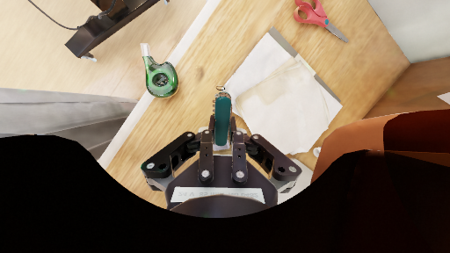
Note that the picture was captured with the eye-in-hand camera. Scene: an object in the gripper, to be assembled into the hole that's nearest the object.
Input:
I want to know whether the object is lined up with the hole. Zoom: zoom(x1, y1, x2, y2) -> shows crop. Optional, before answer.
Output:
zoom(180, 80, 280, 180)
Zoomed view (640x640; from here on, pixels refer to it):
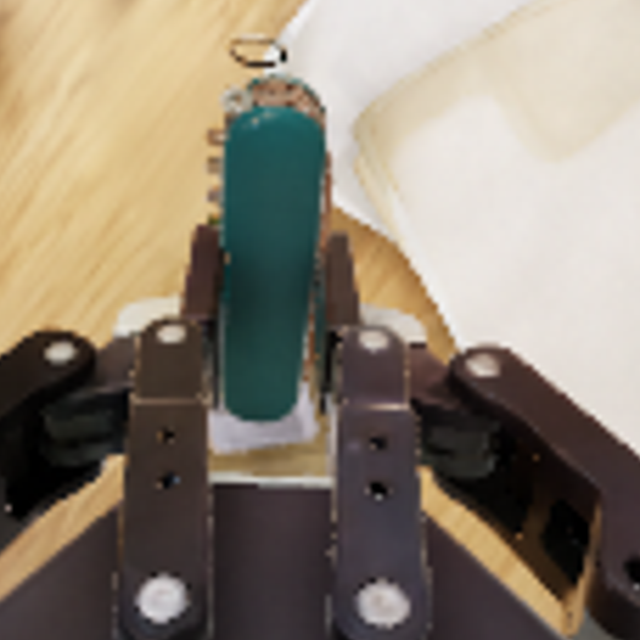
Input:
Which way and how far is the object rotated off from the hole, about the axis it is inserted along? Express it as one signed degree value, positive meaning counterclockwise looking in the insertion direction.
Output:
-12.3°
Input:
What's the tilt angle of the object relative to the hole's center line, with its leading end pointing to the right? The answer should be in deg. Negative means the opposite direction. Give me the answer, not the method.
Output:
-1.5
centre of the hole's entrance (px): [258, 412]
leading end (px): [259, 404]
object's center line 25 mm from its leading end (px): [262, 337]
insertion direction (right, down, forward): [-0.02, 0.72, 0.70]
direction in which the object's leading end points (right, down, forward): [-0.05, 0.72, 0.70]
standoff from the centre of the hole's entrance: 0.7 mm
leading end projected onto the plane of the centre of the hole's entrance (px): [259, 406]
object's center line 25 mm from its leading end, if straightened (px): [259, 337]
